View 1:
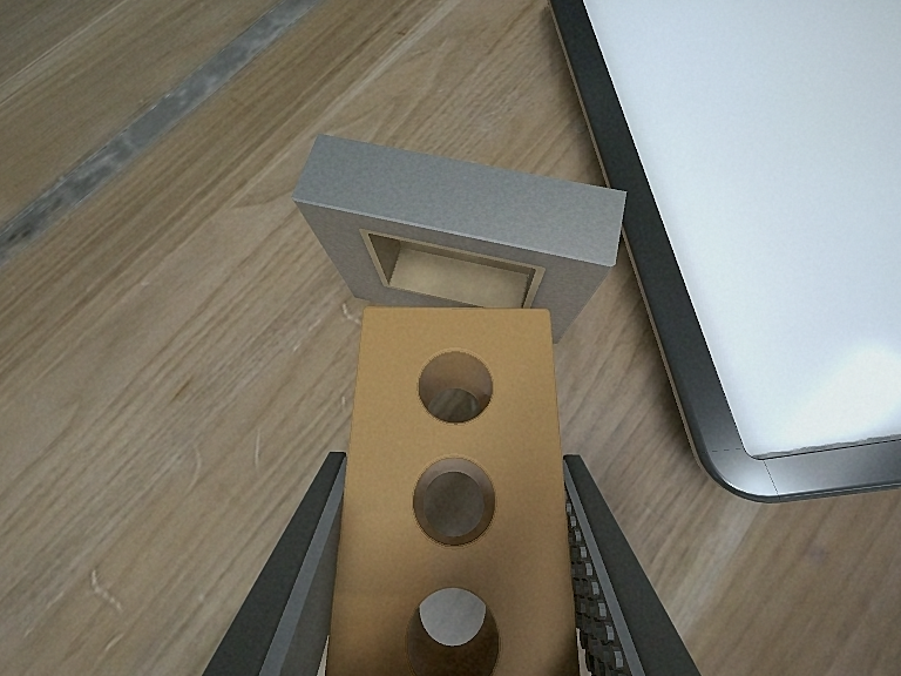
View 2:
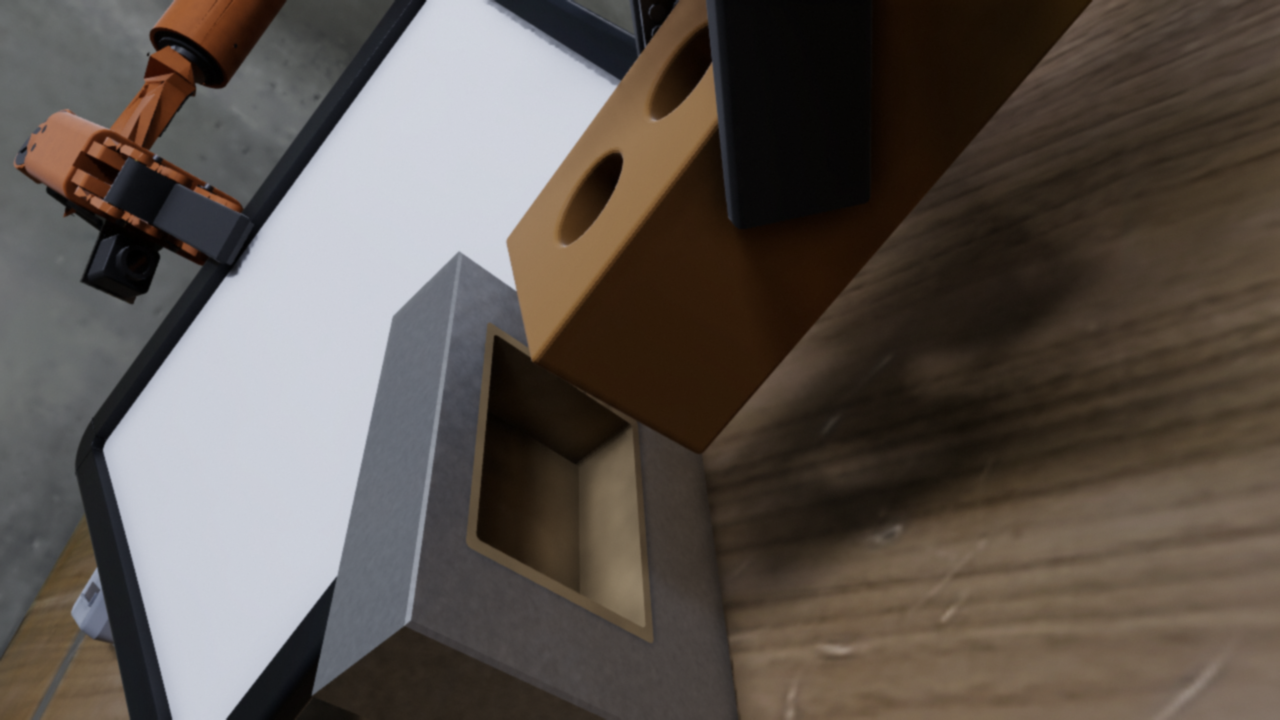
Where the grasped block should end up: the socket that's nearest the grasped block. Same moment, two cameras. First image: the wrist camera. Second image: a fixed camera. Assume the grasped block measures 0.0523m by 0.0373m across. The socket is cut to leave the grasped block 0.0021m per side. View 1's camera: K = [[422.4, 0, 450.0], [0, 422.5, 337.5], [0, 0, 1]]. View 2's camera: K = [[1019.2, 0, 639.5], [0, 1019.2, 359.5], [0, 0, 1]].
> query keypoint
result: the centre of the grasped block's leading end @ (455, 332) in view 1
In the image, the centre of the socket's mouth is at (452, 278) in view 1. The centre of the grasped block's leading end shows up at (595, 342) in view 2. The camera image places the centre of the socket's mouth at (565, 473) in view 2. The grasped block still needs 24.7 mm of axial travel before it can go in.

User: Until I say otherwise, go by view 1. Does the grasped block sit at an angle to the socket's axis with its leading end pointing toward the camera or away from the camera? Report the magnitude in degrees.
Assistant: 7° away

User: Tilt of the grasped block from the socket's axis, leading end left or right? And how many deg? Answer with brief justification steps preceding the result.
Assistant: Leading end at (455, 332)
50 mm back along its center line: (453, 500)
If it were straight, that would be at (412, 494)
The difference has a component of 39.8 px right
At about 3.57 px/mm, that's 39.8 / 3.57 = 11.1 mm
Its tail end leans asin(11.1 / 50) = 13° that way, so its leading end points left
Answer: 13° left

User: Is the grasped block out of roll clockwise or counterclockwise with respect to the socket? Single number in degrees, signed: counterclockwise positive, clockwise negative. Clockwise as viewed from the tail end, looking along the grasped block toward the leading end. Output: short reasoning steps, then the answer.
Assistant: Across its leading end, its midline runs from (374, 331) to (537, 333)
Matched to the socket, that would run from (374, 332) to (538, 333)
So it's rolled about 1° clockwise
Answer: -1

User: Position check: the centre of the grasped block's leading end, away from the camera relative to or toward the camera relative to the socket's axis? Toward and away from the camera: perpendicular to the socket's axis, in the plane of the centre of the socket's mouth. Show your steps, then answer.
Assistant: View 1: leading end at (455, 332), socket at (452, 278)
View 2: leading end at (595, 342), socket at (565, 473)
Let g be the gap along the axis, d the offset away from view 1's camera, and s the offset to the right in view 1
s ≈ 6.1 mm
In view 1 it looks 16.1 mm out along the axis: 0.91 g + 0.41 d - 0.01 s = 16.1
In view 2 it looks -16.5 mm across the axis (down is positive): 0.88 d - 0.47 s = -16.5
Solving: g = 24.7 mm, d = -15.5 mm
Answer: Toward

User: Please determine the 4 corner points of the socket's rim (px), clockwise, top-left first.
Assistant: (367, 232), (536, 268), (520, 315), (388, 285)

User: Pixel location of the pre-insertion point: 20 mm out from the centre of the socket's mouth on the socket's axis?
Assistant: (438, 328)

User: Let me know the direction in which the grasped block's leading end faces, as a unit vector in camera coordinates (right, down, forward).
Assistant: [0.02, -0.92, 0.38]

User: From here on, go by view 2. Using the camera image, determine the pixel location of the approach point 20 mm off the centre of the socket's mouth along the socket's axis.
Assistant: (634, 420)

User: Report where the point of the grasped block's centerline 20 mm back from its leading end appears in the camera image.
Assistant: (657, 262)

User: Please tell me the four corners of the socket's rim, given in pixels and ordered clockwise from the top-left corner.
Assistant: (494, 333), (632, 425), (645, 629), (475, 538)

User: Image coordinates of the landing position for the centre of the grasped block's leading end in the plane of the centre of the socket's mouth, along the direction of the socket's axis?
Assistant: (512, 411)

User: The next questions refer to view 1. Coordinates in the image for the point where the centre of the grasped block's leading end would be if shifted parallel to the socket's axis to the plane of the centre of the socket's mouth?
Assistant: (473, 264)

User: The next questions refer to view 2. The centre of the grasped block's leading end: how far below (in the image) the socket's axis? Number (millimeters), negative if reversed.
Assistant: -16.6

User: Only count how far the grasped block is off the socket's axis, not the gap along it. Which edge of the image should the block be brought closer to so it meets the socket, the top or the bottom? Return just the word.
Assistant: bottom
